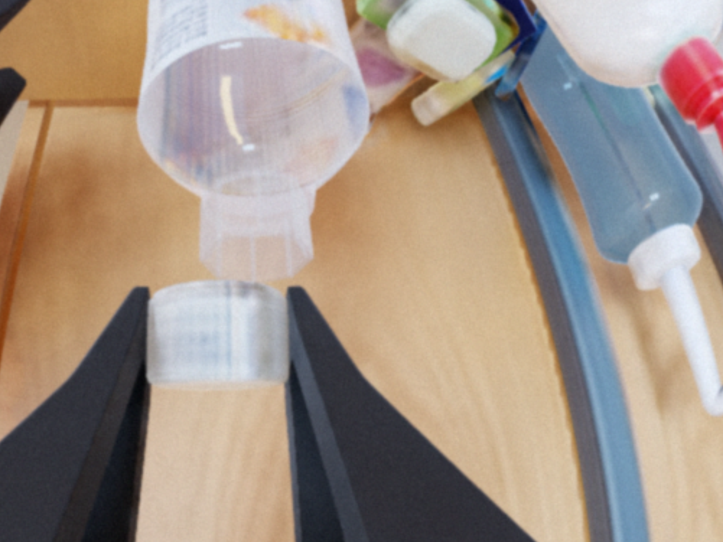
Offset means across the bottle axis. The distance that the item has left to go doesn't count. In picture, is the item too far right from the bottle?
No

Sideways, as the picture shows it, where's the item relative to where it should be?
Too far left

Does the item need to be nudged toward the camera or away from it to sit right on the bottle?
Toward it

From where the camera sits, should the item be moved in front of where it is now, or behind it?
in front

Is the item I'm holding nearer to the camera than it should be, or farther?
It's farther than it should be.

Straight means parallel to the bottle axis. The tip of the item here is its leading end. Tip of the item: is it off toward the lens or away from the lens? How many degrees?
Toward the lens, 11°

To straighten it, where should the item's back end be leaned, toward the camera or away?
It should be leaned toward the camera.
